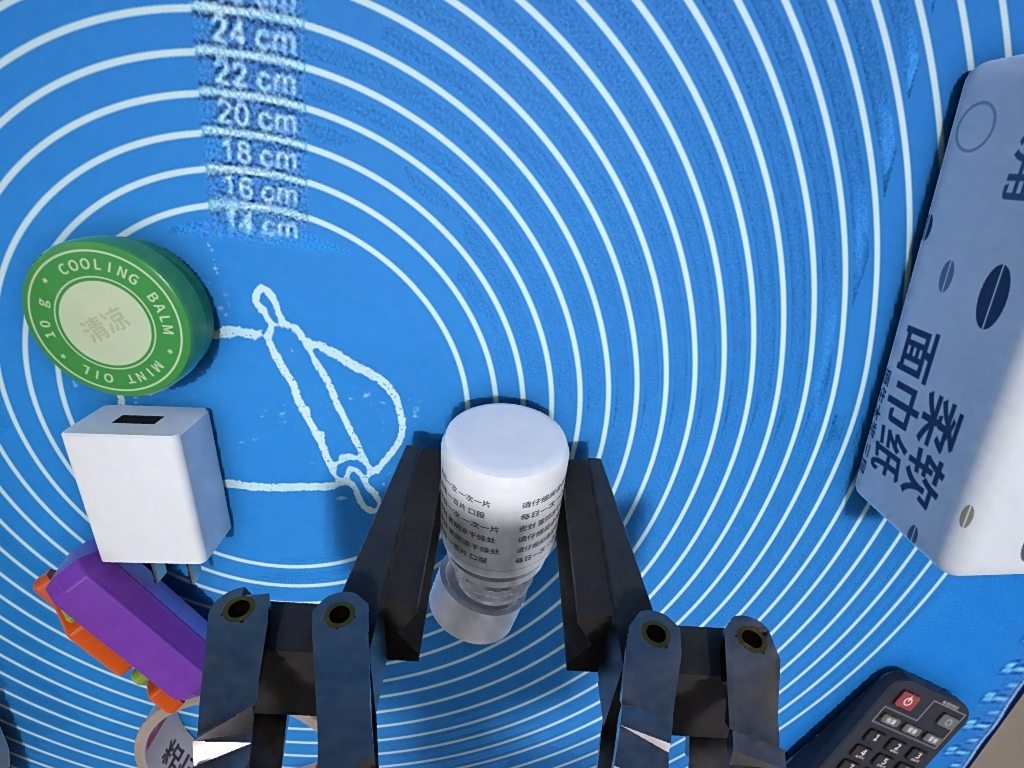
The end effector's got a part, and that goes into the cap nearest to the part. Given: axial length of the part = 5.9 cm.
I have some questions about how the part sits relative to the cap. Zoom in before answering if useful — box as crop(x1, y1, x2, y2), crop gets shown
crop(380, 350, 690, 660)
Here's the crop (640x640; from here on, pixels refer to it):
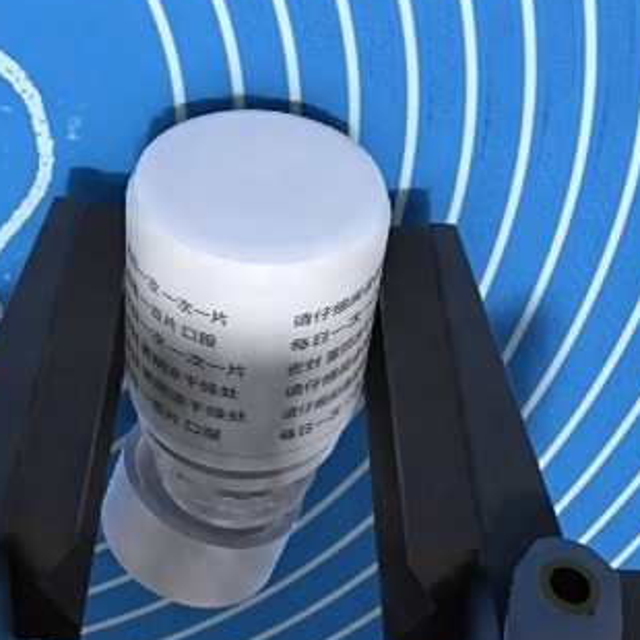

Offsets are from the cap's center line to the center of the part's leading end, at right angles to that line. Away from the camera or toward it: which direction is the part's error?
Toward the camera.

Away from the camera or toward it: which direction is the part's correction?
Away from the camera.

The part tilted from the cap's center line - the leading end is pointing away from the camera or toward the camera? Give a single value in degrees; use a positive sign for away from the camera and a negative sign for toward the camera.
12.7

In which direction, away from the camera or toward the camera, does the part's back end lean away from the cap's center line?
toward

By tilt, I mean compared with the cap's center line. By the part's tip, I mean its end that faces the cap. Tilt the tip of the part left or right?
Left

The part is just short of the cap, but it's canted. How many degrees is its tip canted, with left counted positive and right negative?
-12.1°
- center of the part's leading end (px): (235, 461)
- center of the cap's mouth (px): (215, 469)
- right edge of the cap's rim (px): (290, 504)
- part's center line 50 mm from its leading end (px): (256, 224)
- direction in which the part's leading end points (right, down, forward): [-0.08, 0.85, 0.52]
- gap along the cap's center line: 6.7 mm
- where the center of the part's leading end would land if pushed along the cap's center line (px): (222, 491)
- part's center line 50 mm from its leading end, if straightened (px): (345, 209)
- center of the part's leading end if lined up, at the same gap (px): (227, 439)
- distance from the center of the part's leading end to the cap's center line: 4.9 mm
